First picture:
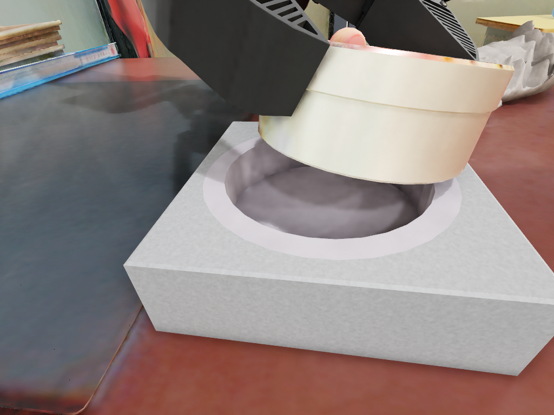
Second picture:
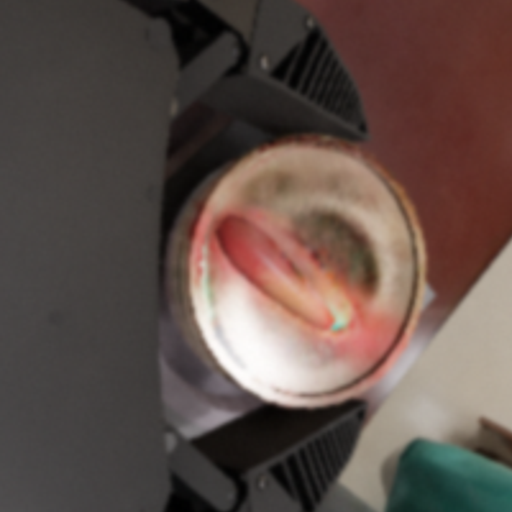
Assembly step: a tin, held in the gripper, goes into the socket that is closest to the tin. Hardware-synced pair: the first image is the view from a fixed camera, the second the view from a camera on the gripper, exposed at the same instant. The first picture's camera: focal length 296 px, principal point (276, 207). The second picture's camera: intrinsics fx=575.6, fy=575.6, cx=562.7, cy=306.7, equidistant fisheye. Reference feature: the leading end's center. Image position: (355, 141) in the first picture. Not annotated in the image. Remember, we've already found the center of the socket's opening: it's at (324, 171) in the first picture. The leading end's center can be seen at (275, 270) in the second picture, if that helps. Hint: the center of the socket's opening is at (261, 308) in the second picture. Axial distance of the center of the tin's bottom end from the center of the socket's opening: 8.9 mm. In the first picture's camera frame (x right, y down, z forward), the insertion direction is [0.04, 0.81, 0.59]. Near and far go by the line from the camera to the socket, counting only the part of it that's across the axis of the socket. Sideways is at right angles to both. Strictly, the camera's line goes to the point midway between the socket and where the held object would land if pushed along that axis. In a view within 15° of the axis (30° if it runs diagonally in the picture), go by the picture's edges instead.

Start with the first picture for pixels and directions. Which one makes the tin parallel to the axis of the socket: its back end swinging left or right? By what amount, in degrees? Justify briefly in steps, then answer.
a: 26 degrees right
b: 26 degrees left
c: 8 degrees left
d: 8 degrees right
Leading end at (355, 141)
30 mm back along its center line: (377, 56)
If it were straight, that would be at (365, 56)
The difference has a component of 12.7 px right
At about 3.08 px/mm, that's 12.7 / 3.08 = 4.1 mm
Its back end leans asin(4.1 / 30) = 8° that way, so its leading end points left
=> c
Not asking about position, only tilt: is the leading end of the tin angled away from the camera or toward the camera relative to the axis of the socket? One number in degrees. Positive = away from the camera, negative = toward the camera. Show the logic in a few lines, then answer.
If it were straight, the tin would be seen about 67° from end-on
It's seen about 74° from end-on
Its back end leans 74 - 67 = 7° away from the camera, so its leading end points toward the camera
=> -7
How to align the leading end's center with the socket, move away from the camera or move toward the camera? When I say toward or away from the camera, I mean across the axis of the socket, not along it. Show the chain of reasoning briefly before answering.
The first picture: leading end at (355, 141), socket at (324, 171)
The second picture: leading end at (275, 270), socket at (261, 308)
Let g be the gap along the axis, d the offset away from the first picture's camera, and s the offset to the right in the first picture
s ≈ 10.6 mm
In the first picture it looks 12.4 mm out along the axis: 0.87 g + 0.49 d - 0.02 s = 12.4
In the second picture it looks -2.9 mm out along the axis: 0.43 g - 0.88 d + 0.21 s = -2.9
Solving: g = 8.8 mm, d = 10.1 mm
=> Toward
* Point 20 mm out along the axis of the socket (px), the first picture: (327, 121)
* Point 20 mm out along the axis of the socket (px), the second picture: (283, 323)
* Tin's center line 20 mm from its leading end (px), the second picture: (301, 271)
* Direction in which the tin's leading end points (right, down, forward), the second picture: [-0.79, -0.05, 0.62]
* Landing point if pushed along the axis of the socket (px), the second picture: (266, 265)
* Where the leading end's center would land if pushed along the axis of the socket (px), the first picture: (352, 161)
